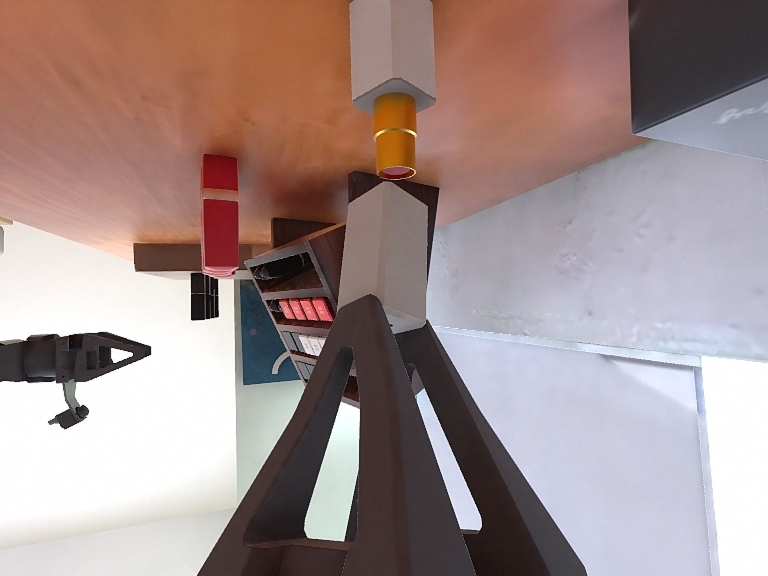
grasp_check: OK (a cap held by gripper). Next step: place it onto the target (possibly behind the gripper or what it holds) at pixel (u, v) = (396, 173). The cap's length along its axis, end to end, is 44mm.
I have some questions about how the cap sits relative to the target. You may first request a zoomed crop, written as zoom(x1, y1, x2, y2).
zoom(260, 100, 480, 320)
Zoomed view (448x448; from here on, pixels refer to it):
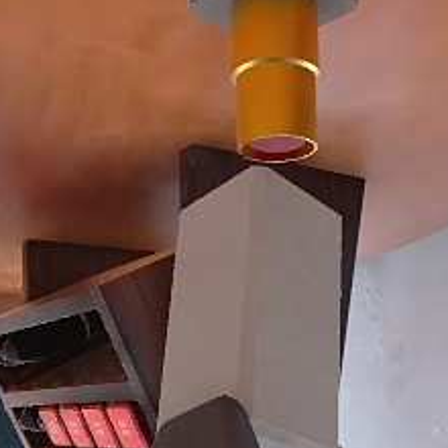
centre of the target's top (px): (277, 149)
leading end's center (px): (260, 217)
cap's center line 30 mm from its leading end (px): (251, 375)
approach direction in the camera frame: [-0.03, -1.00, 0.04]
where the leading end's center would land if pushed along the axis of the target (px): (259, 166)

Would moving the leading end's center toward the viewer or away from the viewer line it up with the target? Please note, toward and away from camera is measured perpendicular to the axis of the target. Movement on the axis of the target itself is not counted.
toward

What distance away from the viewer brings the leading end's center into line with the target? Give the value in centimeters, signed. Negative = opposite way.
-0.89

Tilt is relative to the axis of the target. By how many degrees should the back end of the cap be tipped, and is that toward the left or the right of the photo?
4°, toward the right.

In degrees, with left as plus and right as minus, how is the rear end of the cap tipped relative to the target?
+4°

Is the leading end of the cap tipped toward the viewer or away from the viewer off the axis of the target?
away

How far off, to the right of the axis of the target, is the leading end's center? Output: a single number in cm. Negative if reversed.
-0.32

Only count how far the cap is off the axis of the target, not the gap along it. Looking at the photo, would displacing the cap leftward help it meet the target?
No
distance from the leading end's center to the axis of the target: 0.94 cm
